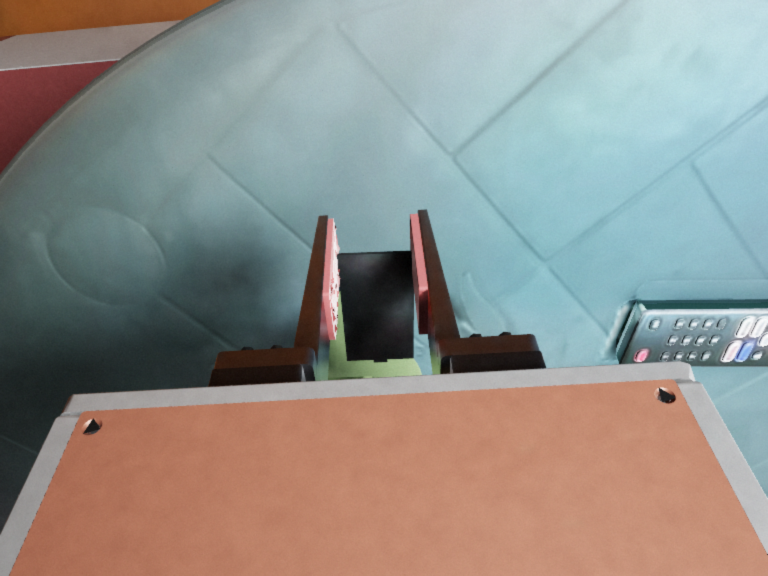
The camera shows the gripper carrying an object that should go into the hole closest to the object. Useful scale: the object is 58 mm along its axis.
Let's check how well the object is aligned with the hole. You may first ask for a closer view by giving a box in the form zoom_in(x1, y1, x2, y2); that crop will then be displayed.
zoom_in(200, 170, 570, 540)
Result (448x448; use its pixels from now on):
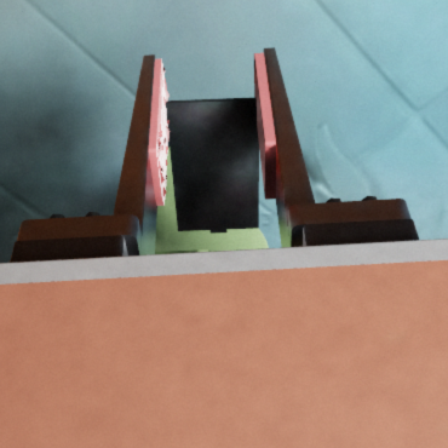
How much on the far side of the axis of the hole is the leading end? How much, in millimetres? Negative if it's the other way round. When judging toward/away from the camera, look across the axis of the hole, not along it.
-20.9
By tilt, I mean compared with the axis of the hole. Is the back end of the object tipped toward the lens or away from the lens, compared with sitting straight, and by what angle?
Toward the lens, 3.5°
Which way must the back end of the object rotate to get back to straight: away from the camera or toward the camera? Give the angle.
Away from the camera, 3.5°
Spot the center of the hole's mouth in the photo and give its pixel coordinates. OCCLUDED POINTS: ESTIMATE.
(179, 255)
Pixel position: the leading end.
(218, 231)
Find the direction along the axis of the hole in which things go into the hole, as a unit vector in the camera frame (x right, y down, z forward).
[0.03, 0.83, 0.56]
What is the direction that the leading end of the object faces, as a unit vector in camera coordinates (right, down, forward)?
[0.03, 0.79, 0.61]
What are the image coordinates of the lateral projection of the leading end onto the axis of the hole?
(174, 198)
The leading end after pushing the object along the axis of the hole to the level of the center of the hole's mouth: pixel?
(221, 290)
